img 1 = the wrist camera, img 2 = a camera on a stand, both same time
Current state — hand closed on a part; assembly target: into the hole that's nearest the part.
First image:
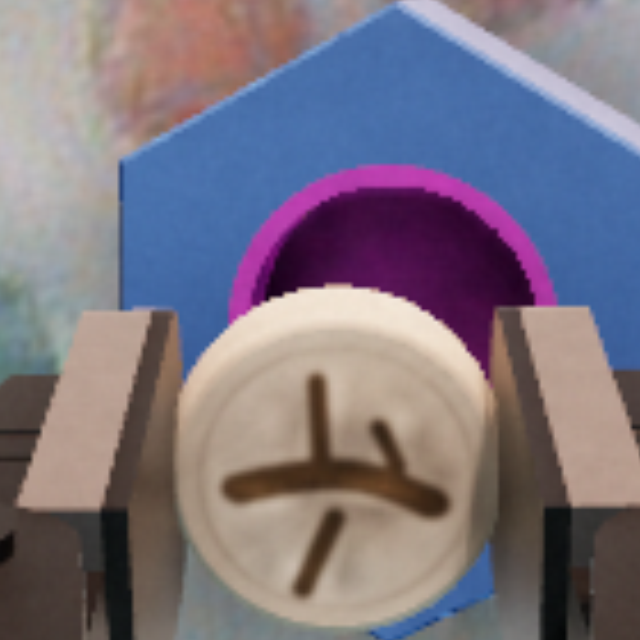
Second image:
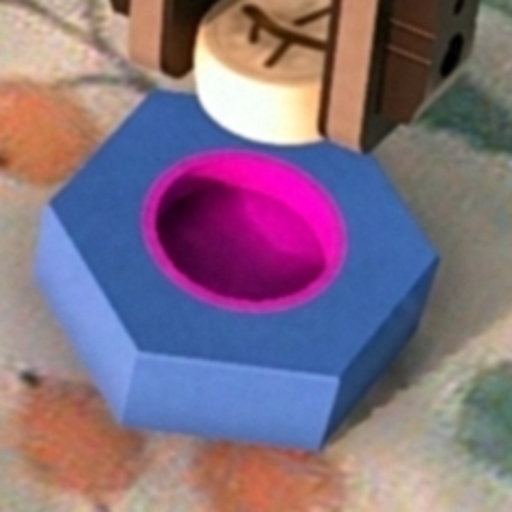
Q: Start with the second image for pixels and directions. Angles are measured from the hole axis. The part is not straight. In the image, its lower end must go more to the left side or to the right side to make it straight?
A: left
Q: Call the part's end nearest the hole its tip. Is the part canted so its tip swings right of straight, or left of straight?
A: Right
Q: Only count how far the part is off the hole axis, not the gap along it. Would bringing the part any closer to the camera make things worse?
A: No
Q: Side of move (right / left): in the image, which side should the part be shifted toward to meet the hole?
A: Left
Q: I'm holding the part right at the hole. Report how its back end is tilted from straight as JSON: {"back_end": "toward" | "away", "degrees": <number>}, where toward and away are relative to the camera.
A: {"back_end": "away", "degrees": 9}
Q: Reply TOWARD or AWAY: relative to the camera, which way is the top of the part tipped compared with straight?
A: AWAY
